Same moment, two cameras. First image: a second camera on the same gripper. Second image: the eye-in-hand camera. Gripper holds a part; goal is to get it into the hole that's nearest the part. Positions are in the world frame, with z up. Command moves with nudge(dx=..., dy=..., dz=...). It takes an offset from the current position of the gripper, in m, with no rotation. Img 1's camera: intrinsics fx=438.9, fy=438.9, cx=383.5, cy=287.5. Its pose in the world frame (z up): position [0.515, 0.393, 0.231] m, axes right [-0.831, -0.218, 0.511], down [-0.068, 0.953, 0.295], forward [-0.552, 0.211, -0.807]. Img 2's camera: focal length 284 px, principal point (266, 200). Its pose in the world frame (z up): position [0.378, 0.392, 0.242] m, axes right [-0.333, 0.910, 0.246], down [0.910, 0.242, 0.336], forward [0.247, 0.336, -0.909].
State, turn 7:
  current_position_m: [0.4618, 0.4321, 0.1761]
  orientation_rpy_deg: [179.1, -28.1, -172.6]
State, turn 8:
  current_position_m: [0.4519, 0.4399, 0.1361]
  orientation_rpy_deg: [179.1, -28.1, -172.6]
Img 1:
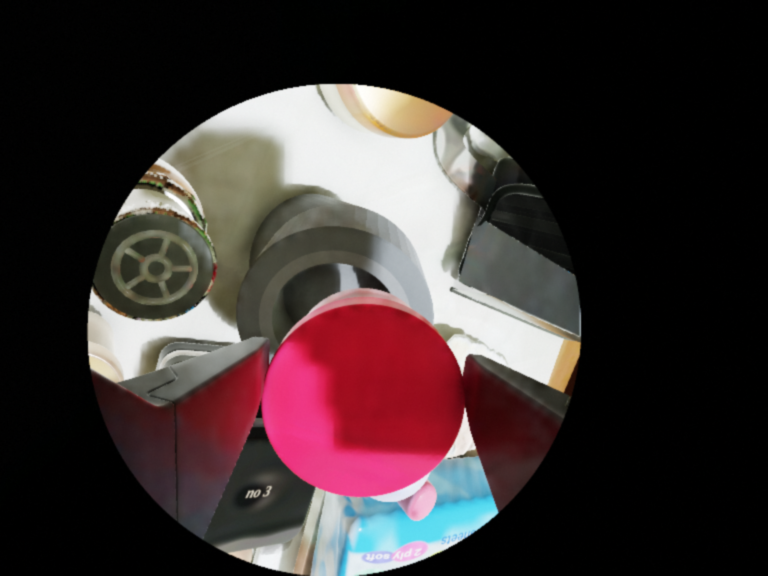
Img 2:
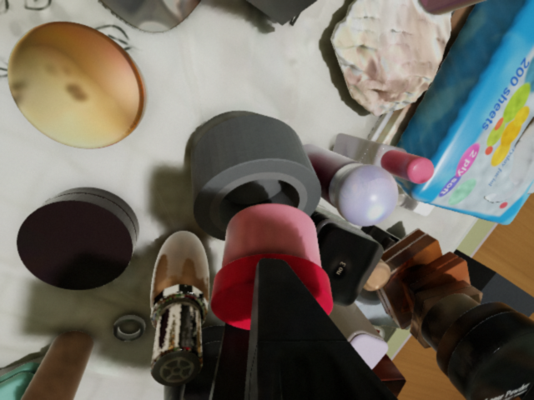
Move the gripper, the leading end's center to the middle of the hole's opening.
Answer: nudge(dx=-0.0029, dy=-0.0008, dz=-0.0293)
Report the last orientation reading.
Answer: [179.1, -28.1, -172.6]
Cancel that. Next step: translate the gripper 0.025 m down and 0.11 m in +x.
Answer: nudge(dx=0.1100, dy=0.0000, dz=-0.0250)
